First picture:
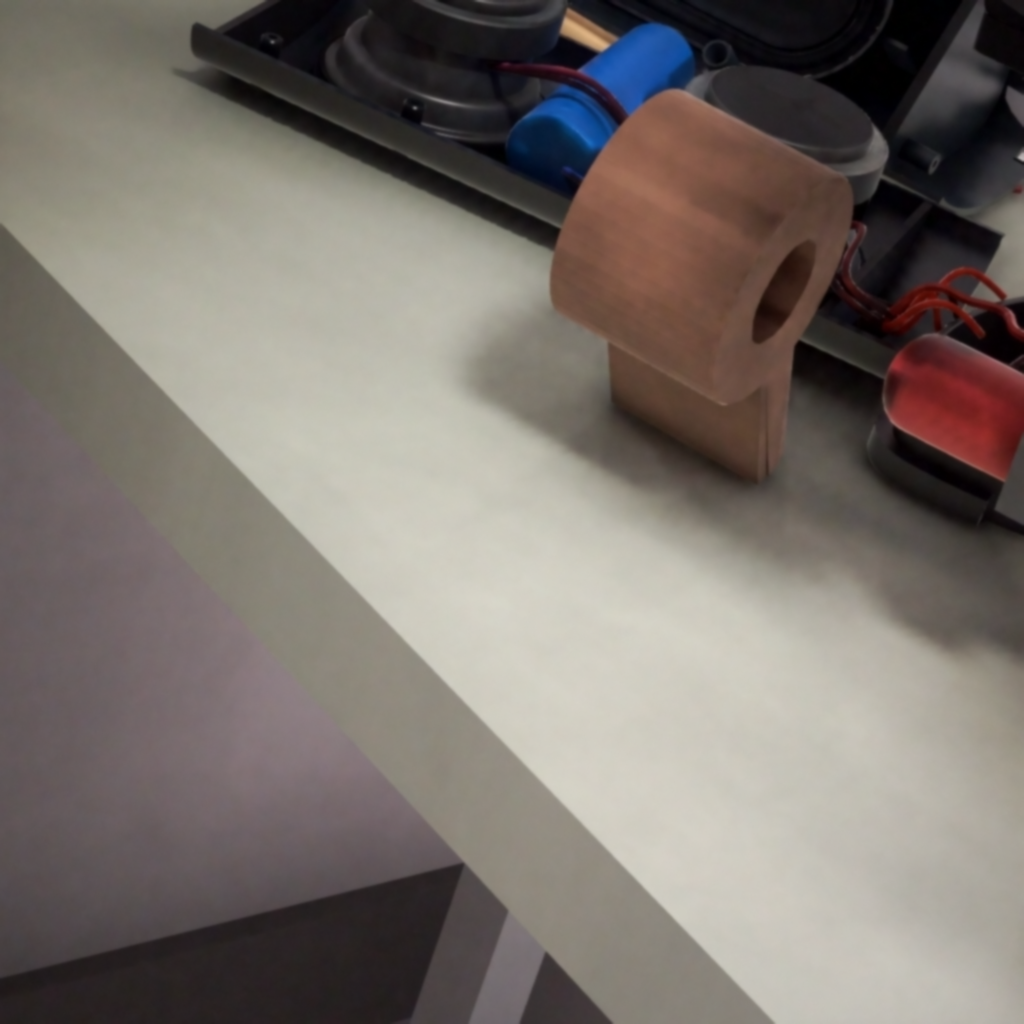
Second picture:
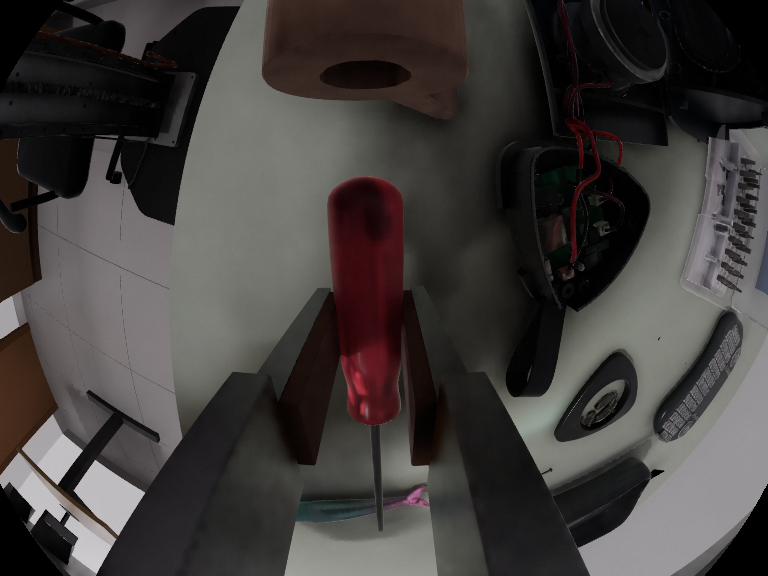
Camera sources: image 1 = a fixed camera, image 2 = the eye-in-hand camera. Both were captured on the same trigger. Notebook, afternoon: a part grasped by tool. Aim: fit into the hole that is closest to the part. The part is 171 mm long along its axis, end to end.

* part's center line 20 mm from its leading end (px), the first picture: (992, 419)
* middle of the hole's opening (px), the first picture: (784, 291)
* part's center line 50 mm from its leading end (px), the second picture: (370, 362)
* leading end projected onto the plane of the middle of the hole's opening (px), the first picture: (778, 303)
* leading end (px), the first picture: (893, 366)
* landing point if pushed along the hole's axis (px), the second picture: (363, 79)
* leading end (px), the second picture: (364, 176)
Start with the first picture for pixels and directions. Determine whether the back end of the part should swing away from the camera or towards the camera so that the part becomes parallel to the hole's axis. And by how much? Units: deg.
0°
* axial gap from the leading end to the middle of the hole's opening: 23.7 mm
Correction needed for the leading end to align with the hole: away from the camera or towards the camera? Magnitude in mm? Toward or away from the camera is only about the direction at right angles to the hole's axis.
towards, 0.5 mm
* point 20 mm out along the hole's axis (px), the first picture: (880, 344)
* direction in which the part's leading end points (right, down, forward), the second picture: [-0.02, -0.94, -0.35]
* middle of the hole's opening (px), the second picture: (365, 76)
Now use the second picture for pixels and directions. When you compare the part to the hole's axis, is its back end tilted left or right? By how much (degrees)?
0°
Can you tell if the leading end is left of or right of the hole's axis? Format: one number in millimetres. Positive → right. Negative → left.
-0.4
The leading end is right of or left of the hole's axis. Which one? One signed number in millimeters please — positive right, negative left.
-0.4
